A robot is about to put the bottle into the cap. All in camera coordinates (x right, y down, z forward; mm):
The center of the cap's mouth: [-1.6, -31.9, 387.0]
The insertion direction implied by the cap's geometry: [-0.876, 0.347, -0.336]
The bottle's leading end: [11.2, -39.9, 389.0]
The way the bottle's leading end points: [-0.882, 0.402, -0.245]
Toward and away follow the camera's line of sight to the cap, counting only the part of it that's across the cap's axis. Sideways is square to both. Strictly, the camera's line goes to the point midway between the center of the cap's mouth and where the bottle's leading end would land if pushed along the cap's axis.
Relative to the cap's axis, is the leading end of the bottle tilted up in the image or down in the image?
down
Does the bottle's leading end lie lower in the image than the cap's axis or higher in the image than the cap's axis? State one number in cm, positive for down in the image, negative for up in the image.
-0.30
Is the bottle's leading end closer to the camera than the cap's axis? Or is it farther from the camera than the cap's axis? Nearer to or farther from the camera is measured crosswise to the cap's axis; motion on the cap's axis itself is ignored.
closer
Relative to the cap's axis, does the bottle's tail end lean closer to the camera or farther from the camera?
closer
